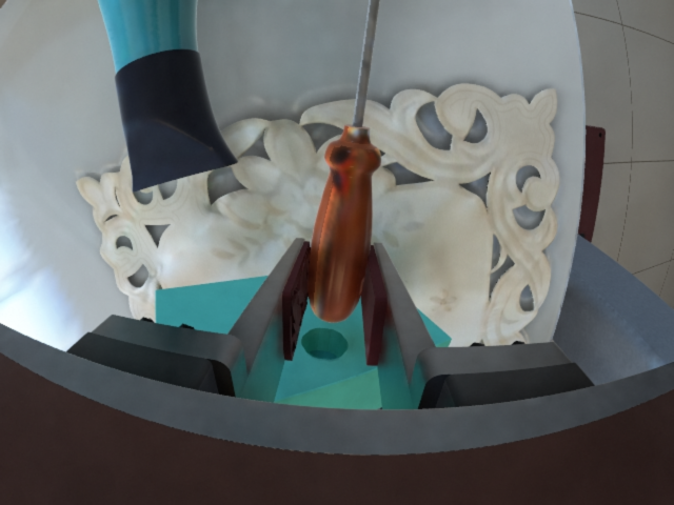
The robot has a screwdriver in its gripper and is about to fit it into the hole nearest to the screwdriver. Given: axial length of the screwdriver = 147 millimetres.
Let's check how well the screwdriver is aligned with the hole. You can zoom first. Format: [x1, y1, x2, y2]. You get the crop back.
[200, 170, 530, 500]
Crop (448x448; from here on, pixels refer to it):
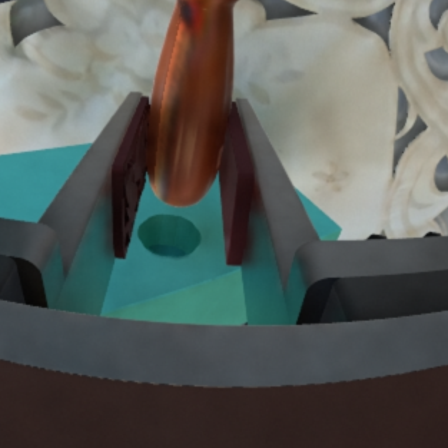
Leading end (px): [178, 195]
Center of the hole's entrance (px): [169, 234]
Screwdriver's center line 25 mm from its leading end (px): [188, 121]
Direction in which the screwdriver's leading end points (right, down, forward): [-0.12, 0.86, 0.50]
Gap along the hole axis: 26 mm
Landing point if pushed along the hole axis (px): [168, 257]
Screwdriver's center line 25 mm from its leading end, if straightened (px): [190, 118]
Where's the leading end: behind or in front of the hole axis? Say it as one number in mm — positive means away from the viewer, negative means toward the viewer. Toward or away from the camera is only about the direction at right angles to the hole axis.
-11
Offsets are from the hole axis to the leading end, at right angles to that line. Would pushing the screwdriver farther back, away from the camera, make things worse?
No
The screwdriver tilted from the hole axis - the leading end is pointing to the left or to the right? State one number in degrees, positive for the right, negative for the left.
0.8
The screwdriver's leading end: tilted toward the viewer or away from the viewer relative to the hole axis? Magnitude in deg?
4.5° away
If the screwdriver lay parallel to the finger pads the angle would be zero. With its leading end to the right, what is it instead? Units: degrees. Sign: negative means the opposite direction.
-4.0
